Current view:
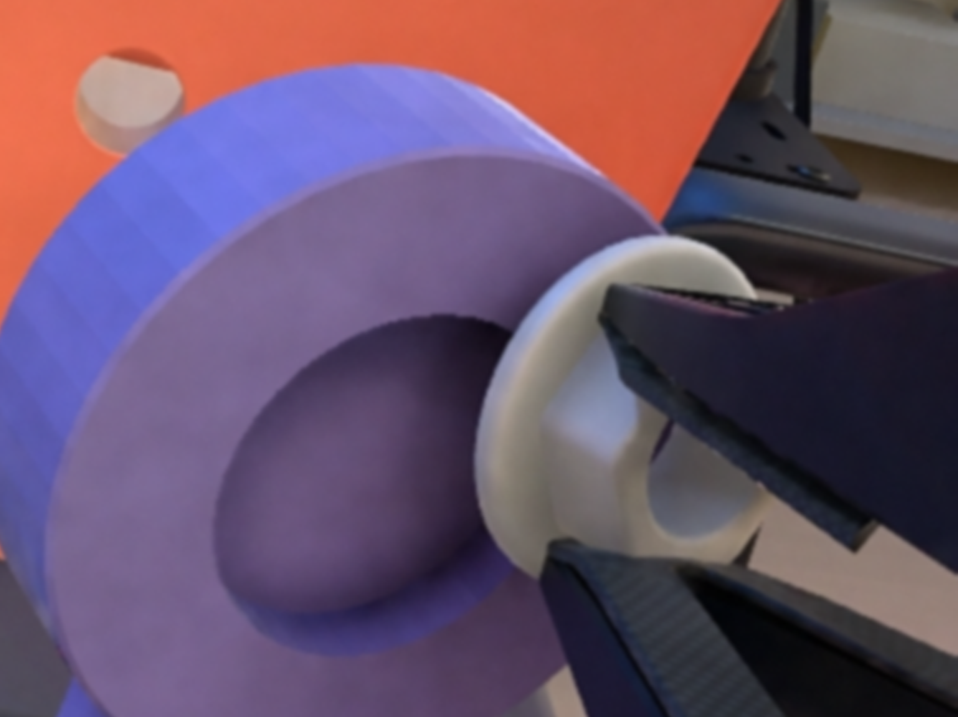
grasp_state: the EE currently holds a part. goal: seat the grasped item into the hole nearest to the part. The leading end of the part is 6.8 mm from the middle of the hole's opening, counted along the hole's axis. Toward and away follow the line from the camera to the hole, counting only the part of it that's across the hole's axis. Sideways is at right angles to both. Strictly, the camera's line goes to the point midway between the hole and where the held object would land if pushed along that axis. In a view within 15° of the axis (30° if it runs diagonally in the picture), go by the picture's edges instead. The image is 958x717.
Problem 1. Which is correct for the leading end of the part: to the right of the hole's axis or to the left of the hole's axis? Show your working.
Leading end at (614, 410), hole at (395, 492)
Gap along the axis ≈ 6.8 mm
Pushed straight in, it lands at (575, 375)
Its miss has a component of 210.4 px to the right
Scale that way ≈ 10.91 px/mm
Offset = 210.4 / 10.91 = 19.3 mm
Answer: right
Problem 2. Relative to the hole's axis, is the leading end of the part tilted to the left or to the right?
left
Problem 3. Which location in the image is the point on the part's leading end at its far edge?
(695, 501)
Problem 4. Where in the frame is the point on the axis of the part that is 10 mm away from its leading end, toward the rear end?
(693, 448)
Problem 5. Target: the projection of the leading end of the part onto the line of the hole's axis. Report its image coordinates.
(429, 531)
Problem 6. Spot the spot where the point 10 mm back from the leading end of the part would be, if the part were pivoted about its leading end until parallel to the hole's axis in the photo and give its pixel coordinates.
(675, 466)
